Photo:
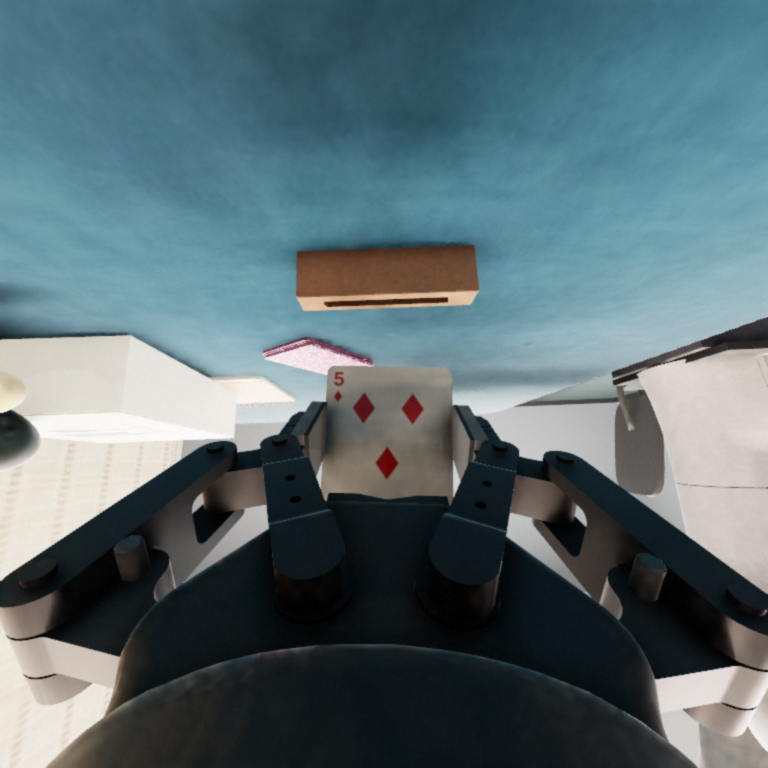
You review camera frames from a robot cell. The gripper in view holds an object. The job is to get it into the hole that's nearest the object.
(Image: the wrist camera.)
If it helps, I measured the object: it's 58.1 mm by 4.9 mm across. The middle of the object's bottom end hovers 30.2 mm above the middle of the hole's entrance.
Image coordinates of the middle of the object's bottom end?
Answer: (390, 367)

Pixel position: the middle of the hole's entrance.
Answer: (386, 302)

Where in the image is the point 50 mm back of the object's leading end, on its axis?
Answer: (387, 477)

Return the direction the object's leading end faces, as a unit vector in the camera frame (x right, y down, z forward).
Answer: [0.03, -0.98, 0.20]

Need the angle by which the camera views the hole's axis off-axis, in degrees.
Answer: 64 degrees

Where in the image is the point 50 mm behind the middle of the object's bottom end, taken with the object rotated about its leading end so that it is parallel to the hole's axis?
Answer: (395, 477)

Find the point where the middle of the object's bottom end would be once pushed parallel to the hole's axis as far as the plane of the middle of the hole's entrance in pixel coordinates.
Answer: (387, 307)

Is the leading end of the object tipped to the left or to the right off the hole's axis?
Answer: Right

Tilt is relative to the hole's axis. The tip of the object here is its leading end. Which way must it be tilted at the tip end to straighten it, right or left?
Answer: left

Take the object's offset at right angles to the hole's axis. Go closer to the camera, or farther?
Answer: Closer.

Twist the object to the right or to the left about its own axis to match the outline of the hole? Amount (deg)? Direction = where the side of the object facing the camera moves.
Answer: Right, 1 degree
